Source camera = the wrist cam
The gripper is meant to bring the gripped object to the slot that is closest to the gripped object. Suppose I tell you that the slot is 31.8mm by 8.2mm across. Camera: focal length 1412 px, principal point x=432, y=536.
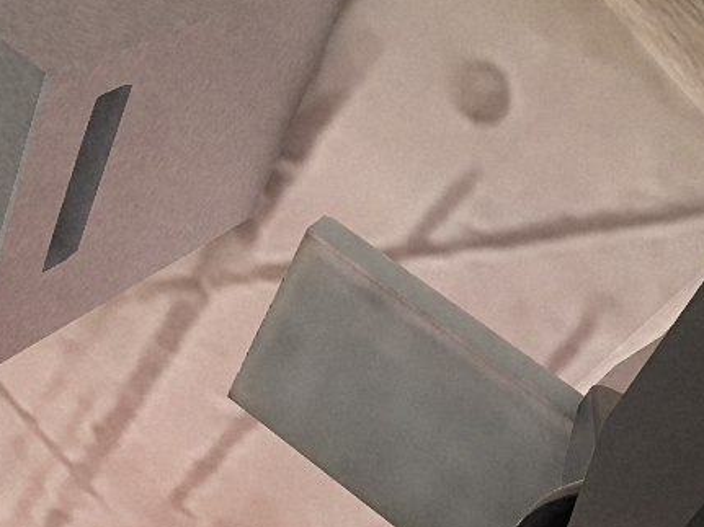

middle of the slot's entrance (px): x=85, y=181
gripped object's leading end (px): x=274, y=306
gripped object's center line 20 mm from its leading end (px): x=389, y=390
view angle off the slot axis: 66°
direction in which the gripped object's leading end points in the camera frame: [-0.80, -0.60, 0.08]
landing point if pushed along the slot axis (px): x=89, y=164
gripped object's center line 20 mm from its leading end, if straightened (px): x=387, y=393
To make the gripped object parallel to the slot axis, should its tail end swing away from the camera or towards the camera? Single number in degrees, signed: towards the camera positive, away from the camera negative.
0
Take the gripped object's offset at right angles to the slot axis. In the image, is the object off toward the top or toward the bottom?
Top
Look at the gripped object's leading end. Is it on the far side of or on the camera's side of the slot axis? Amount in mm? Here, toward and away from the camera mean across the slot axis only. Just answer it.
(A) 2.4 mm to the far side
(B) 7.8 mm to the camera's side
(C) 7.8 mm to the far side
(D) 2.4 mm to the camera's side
D
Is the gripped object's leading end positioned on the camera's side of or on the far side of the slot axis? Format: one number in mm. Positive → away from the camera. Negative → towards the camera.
-2.4
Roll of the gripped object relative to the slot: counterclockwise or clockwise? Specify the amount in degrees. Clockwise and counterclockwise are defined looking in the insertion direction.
3° clockwise
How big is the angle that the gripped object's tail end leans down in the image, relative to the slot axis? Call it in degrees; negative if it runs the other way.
-1
